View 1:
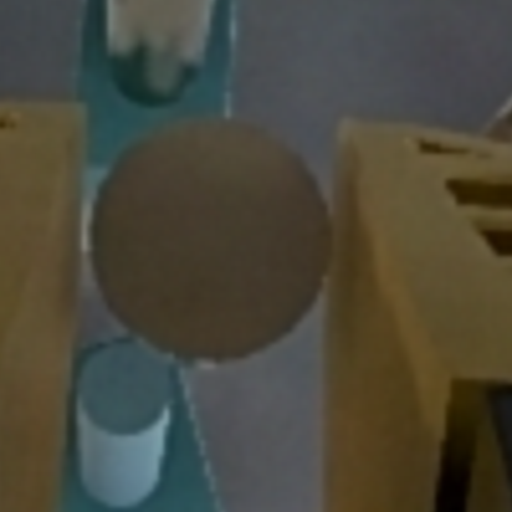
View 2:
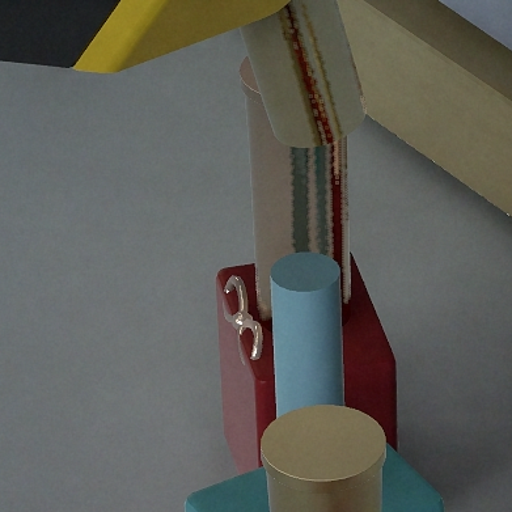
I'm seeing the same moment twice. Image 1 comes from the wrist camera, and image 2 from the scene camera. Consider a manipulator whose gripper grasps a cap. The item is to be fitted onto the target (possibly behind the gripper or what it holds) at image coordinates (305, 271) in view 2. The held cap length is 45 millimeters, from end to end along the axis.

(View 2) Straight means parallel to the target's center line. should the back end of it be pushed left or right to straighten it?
right
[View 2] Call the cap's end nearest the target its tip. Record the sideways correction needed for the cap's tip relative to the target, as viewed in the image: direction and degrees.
Left, 13°
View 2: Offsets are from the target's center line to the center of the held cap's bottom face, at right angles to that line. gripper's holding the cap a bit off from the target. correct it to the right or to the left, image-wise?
to the left
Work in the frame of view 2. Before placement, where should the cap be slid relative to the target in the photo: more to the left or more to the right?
It should be slid more to the left.
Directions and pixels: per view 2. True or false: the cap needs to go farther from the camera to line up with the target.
True
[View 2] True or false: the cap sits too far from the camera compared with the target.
False
